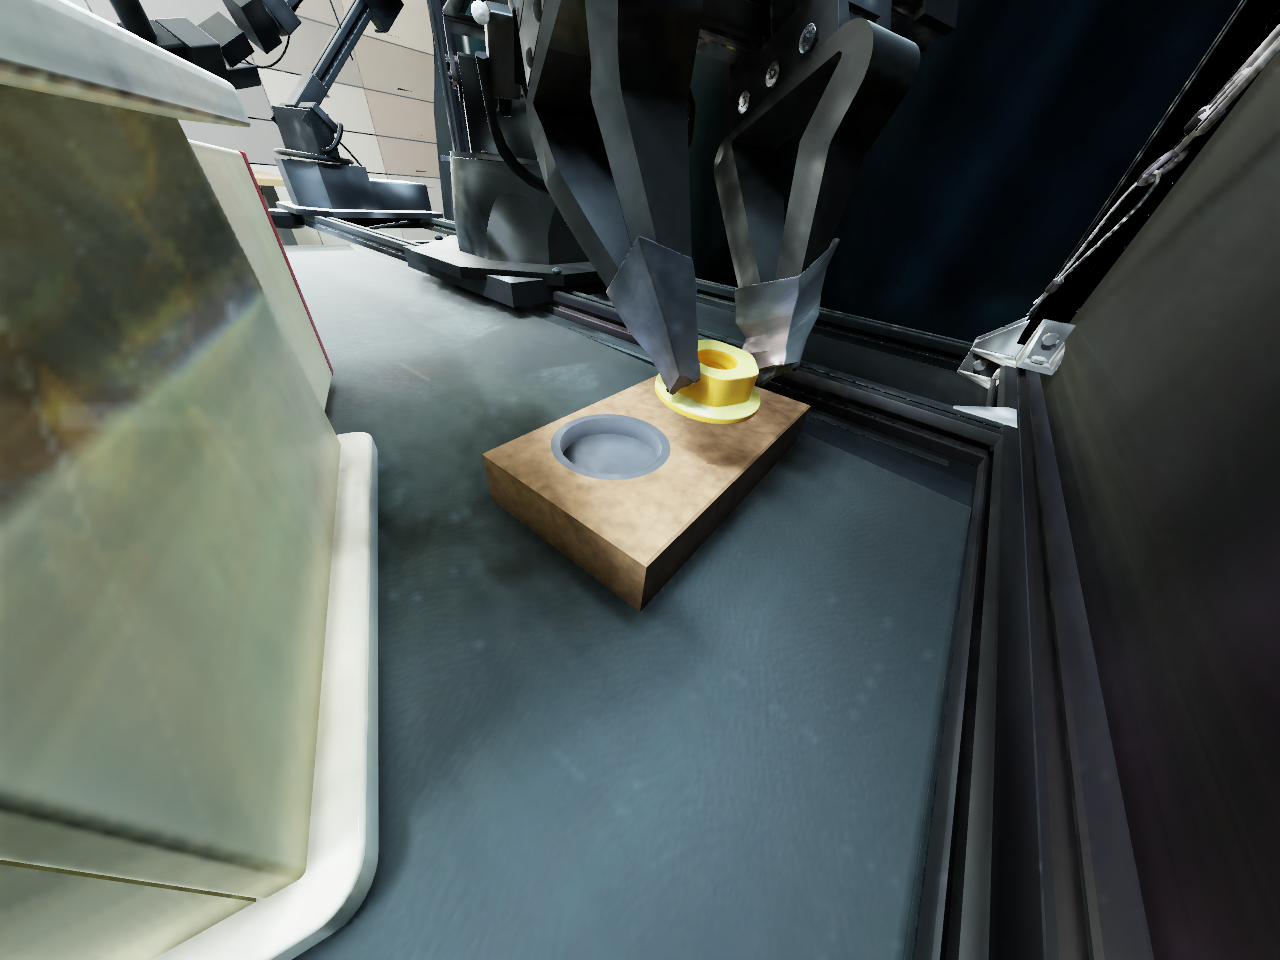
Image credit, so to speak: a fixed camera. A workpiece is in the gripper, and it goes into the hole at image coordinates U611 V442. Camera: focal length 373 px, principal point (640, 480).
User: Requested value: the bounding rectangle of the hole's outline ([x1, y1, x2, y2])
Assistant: [559, 417, 661, 473]
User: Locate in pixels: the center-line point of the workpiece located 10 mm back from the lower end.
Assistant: (714, 366)
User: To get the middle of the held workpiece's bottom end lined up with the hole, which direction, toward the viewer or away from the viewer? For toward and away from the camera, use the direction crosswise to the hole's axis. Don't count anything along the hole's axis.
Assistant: Away
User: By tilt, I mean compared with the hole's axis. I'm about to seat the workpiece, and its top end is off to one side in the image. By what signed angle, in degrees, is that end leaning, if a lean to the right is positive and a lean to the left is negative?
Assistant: 3°
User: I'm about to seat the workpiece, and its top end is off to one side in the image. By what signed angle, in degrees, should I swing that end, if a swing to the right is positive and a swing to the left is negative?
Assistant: -3°
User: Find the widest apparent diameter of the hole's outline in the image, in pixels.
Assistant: 102
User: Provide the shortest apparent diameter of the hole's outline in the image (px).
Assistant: 55
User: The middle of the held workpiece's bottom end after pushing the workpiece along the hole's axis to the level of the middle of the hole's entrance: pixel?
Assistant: (693, 456)
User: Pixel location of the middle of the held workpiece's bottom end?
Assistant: (706, 394)
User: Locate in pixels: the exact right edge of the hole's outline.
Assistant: (661, 449)
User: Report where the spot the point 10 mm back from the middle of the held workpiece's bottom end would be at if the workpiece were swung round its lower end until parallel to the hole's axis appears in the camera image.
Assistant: (712, 365)
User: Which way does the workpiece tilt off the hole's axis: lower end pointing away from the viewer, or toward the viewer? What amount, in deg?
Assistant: 5° away
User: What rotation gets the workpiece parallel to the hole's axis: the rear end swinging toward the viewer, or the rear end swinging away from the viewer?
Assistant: Away
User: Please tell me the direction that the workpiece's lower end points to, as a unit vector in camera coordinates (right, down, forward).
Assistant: [-0.13, 0.72, 0.68]
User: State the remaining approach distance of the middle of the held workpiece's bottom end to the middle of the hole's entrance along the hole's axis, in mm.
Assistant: 24.9 mm
